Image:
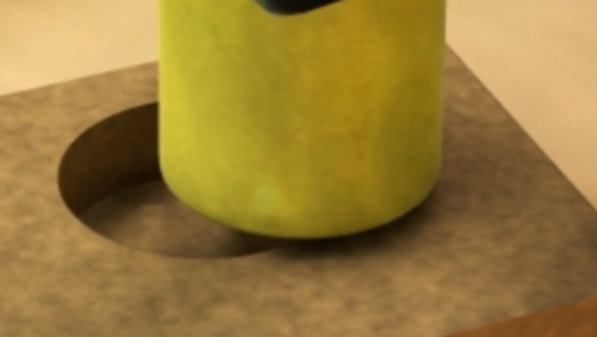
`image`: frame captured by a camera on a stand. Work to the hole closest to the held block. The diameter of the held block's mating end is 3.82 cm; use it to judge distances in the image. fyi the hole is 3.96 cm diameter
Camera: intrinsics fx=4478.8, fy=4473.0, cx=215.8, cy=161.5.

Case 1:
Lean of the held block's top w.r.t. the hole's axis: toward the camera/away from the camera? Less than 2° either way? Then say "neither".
neither

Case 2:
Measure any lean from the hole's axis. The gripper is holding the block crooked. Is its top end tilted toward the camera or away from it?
away

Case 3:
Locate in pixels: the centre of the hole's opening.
[203, 176]

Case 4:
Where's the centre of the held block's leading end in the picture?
[299, 166]

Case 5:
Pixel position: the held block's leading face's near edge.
[299, 242]

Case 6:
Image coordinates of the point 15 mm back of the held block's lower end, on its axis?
[301, 71]

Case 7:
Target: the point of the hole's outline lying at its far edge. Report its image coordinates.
[205, 97]

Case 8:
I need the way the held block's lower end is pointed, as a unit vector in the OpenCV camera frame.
[-0.01, 0.85, 0.53]

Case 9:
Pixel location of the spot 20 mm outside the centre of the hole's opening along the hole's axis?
[204, 52]

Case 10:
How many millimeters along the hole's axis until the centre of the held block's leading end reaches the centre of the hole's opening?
2.4 mm

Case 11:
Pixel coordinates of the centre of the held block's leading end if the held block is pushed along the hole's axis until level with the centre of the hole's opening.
[299, 180]

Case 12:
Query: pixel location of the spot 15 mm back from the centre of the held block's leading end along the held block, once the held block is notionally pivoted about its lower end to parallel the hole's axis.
[302, 72]
